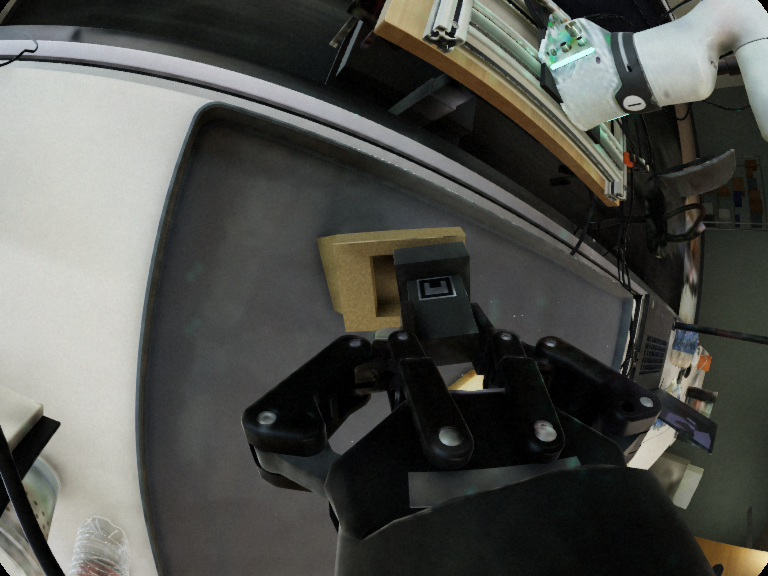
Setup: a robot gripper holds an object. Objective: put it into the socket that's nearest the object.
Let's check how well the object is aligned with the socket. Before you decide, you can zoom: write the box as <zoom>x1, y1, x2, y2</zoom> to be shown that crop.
<zoom>330, 180, 540, 390</zoom>
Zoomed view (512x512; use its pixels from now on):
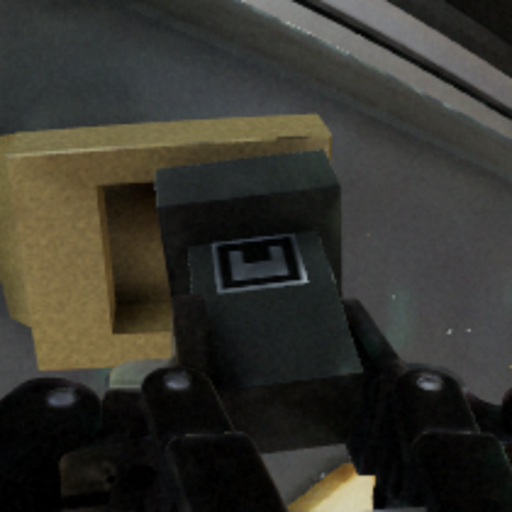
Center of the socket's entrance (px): (187, 258)
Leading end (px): (247, 230)
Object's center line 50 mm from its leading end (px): (272, 359)
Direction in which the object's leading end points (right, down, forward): [0.02, -0.56, 0.83]
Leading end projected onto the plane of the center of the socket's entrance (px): (245, 220)
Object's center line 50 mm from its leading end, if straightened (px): (269, 330)
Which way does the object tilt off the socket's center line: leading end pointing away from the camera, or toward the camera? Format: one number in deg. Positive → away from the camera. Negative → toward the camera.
-8
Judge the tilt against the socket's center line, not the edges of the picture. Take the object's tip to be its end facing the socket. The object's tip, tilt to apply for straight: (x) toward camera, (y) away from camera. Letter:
y
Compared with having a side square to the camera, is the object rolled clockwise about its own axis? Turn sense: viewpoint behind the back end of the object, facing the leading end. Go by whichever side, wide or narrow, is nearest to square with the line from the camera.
Yes
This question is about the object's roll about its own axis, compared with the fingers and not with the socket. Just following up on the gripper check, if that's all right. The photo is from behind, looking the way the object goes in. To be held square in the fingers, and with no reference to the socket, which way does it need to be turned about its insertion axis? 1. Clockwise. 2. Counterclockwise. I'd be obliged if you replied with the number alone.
1
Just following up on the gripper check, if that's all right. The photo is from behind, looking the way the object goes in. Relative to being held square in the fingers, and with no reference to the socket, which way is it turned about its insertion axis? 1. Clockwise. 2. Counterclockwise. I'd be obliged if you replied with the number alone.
2
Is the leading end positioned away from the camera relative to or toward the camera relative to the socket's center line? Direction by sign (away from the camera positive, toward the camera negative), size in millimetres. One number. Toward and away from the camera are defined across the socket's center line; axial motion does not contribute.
-8.8
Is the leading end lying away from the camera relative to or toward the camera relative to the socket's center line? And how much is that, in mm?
Toward, 8.8 mm
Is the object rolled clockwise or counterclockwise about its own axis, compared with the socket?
Counterclockwise
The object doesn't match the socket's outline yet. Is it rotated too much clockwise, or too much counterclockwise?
It's rotated too much counterclockwise.
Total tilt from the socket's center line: 8°
